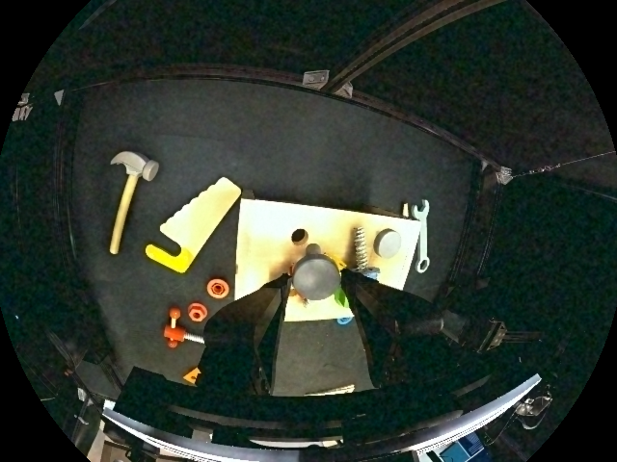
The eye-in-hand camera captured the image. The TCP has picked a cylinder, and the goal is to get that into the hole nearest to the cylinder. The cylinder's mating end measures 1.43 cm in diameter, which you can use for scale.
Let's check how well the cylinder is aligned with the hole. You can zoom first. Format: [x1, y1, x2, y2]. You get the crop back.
[260, 200, 360, 300]
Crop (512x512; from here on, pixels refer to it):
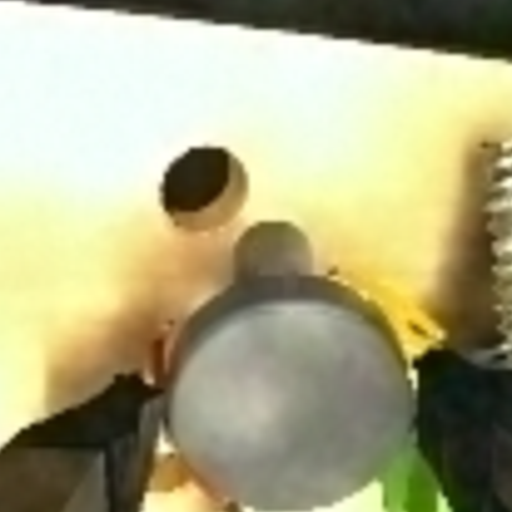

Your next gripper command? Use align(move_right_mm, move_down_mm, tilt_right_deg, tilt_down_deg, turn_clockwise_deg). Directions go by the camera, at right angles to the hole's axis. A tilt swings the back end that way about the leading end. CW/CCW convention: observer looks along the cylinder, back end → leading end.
align(-9.0, -9.8, 16, -1, 0)

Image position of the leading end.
(273, 256)

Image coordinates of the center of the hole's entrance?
(205, 189)

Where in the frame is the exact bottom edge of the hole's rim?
(205, 232)

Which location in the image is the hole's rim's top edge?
(204, 145)

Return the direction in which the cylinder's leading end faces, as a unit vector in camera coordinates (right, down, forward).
[-0.02, -0.30, 0.96]

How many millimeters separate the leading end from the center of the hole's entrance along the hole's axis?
11 mm

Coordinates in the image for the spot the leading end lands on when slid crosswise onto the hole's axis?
(222, 208)

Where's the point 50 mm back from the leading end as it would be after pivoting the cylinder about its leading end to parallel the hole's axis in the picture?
(390, 382)

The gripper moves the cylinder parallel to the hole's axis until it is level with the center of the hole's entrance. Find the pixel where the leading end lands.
(253, 235)
